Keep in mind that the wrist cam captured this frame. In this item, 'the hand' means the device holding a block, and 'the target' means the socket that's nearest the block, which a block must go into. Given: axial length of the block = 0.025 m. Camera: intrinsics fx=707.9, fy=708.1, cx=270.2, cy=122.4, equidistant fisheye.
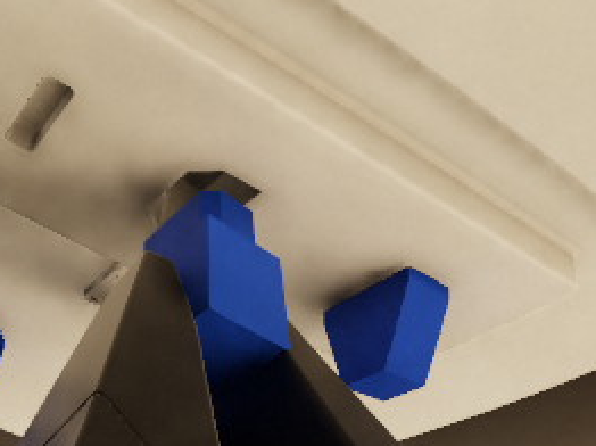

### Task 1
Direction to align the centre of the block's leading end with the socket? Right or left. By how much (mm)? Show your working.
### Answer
Leading end at (193, 231), socket at (197, 205)
Gap along the axis ≈ 4.4 mm
Pushed straight in, it lands at (198, 206)
Its miss has a component of 1.0 px right
Scale that way ≈ 6.79 px/mm
Offset = 1.0 / 6.79 = 0.1 mm
Answer: Left, 0.1 mm
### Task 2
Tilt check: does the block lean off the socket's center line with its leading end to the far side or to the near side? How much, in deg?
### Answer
Far side, 14 degrees
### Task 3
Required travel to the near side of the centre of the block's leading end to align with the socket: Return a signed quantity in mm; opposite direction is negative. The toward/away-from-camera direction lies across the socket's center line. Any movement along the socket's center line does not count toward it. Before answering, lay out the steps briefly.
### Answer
Leading end at (193, 231), socket at (197, 205)
Gap along the axis ≈ 4.4 mm
Pushed straight in, it lands at (198, 206)
Its miss has a component of 0.9 px to the far side
Scale that way ≈ 3.97 px/mm
Offset = 0.9 / 3.97 = 0.2 mm
Answer: +0.2
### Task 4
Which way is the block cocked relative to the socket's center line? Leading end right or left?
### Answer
Left
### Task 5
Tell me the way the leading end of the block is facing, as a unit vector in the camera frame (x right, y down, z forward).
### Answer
[-0.07, -0.55, 0.83]
